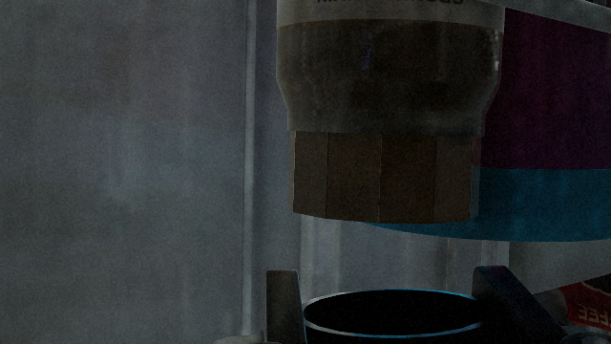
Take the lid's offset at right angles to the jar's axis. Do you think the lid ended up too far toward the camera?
No

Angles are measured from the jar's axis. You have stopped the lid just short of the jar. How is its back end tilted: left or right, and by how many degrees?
Right, 4°

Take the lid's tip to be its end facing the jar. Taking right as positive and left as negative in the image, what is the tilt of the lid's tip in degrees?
-4°

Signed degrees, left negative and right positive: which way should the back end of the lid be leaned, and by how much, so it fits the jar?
-4°

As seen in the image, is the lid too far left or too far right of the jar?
Too far right

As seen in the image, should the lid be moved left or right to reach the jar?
Left
